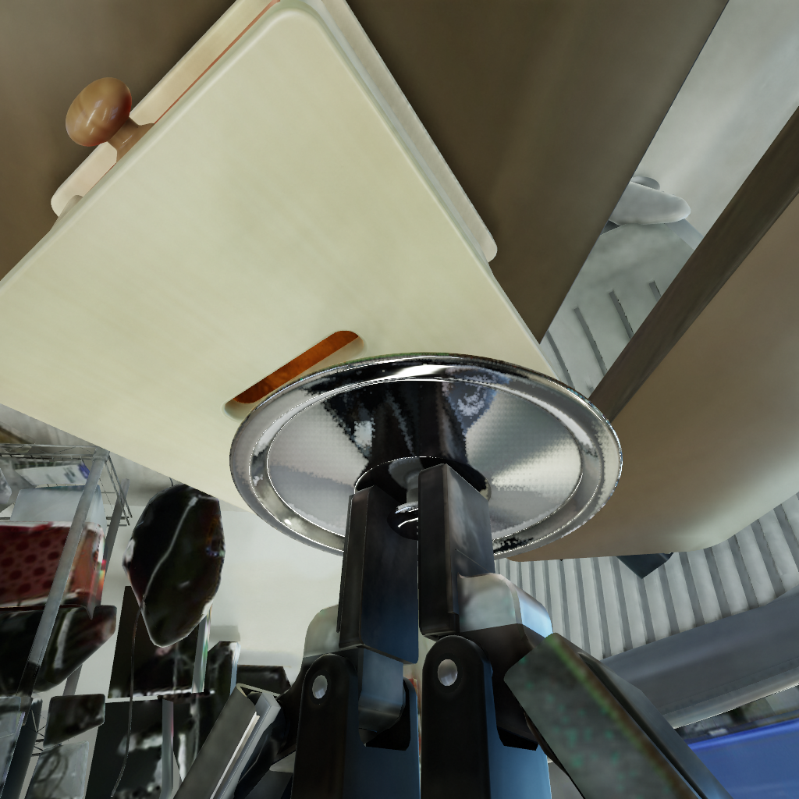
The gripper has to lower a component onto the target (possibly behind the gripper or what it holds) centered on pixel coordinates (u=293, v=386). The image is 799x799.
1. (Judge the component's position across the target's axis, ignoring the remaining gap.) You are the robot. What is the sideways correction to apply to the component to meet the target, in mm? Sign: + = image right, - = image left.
-31.9 mm
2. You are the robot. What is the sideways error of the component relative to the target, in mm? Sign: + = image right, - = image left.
+31.9 mm
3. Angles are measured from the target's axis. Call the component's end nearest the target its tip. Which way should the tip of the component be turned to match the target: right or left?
Left
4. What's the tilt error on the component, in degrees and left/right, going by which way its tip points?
9° right
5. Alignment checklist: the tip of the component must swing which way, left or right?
left
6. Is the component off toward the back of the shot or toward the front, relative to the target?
Toward the front
